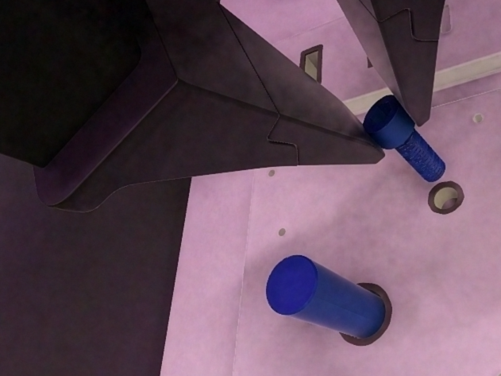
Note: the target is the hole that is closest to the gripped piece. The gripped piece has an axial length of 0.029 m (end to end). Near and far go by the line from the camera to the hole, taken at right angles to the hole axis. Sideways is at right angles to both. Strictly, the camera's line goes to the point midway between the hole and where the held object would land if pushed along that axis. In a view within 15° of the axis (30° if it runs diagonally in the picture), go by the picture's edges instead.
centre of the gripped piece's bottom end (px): (434, 171)
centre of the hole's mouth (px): (445, 197)
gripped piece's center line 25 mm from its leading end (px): (387, 122)
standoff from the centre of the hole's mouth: 13.0 mm
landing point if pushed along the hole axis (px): (446, 189)
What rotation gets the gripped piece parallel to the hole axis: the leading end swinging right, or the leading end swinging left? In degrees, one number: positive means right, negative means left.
-9
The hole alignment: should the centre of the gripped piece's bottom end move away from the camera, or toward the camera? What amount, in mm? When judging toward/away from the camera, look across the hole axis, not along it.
toward, 2.5 mm
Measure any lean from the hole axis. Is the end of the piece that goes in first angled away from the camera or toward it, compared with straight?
toward
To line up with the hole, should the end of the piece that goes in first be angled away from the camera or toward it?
away
